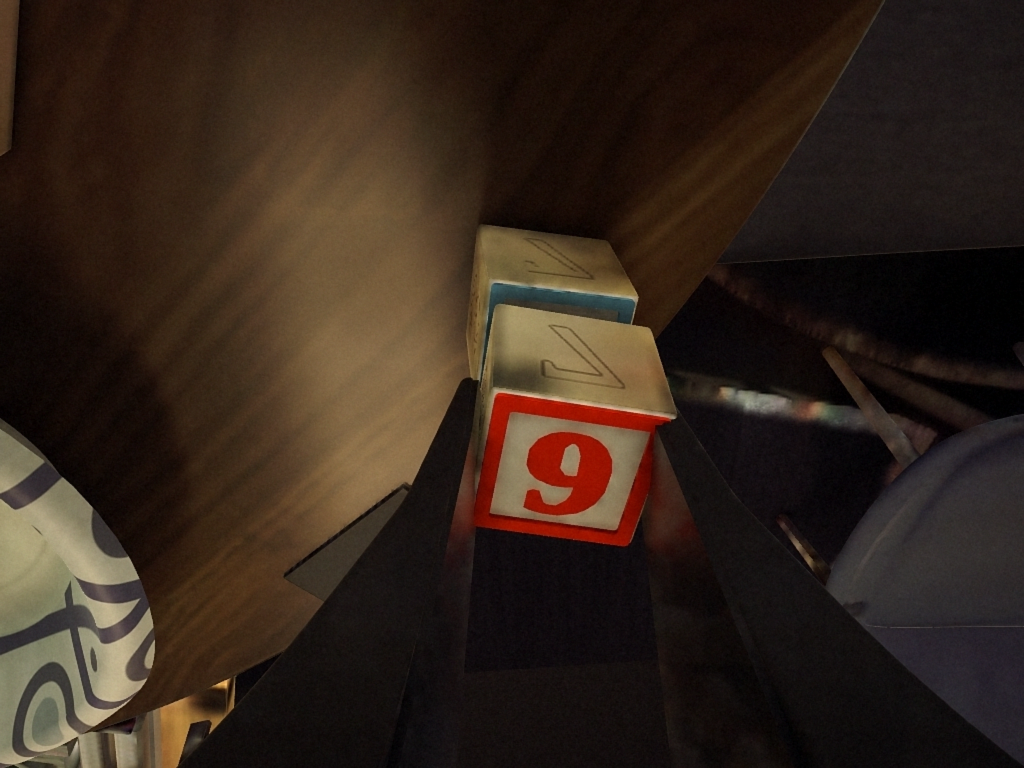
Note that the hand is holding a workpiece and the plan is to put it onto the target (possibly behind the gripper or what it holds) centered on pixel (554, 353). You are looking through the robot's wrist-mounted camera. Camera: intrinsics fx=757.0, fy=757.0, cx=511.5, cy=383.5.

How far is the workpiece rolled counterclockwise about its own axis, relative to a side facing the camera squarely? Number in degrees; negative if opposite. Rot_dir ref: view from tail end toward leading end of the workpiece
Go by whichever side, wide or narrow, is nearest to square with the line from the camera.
-13.9
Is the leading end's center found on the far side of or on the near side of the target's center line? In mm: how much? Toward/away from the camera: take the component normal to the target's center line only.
2.5 mm to the far side
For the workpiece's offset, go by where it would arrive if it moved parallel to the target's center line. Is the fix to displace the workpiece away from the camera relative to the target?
No
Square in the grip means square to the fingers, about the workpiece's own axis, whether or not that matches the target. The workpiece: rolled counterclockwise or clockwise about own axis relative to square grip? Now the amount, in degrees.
10.0° clockwise
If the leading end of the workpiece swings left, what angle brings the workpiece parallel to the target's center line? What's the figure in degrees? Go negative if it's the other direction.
5.0
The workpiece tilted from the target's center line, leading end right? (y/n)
yes
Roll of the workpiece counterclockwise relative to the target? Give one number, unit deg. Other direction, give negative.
-0.7
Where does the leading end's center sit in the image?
[558, 379]
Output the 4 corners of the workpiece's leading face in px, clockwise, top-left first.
[495, 300], [652, 324], [613, 448], [473, 428]
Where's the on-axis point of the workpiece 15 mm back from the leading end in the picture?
[561, 427]
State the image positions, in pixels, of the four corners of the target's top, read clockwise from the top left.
[492, 283], [640, 299], [608, 414], [474, 403]
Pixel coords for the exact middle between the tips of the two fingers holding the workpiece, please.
[552, 387]
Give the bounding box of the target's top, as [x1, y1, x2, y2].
[474, 283, 640, 414]
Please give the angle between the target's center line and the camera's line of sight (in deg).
33.2
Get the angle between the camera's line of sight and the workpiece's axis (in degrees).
34.8
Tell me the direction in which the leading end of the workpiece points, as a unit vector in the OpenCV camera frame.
[0.02, -0.57, 0.82]
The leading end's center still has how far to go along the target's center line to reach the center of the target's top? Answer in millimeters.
5.5 mm
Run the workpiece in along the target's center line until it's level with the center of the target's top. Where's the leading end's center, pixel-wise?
[555, 363]
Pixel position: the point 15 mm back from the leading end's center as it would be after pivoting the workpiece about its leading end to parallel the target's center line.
[568, 426]
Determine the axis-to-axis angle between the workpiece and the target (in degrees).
5.1
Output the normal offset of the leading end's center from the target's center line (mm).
2.5
